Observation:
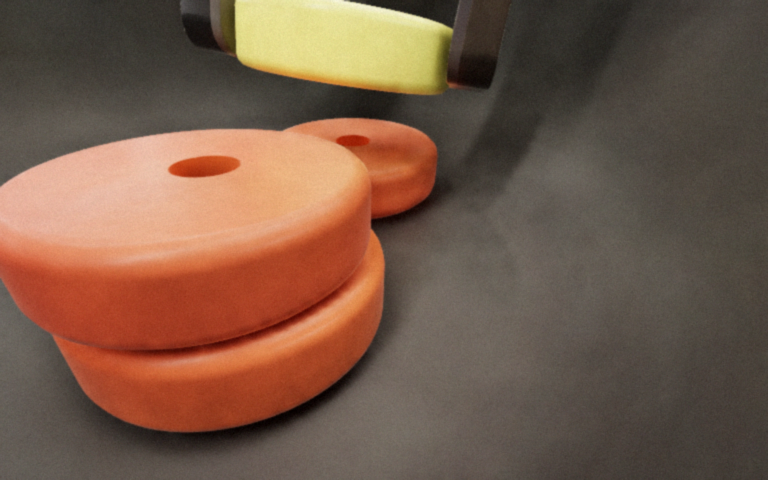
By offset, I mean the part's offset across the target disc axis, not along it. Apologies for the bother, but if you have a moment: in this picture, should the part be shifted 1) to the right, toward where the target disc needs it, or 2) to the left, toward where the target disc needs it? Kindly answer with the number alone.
1
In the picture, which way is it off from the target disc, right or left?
left
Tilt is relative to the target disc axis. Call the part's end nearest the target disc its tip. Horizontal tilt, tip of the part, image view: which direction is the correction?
Right
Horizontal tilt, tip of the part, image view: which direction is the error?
Left
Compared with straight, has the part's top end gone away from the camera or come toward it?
Away
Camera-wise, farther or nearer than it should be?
Nearer
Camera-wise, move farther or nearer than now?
Farther
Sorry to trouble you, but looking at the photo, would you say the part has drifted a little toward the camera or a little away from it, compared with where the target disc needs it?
toward
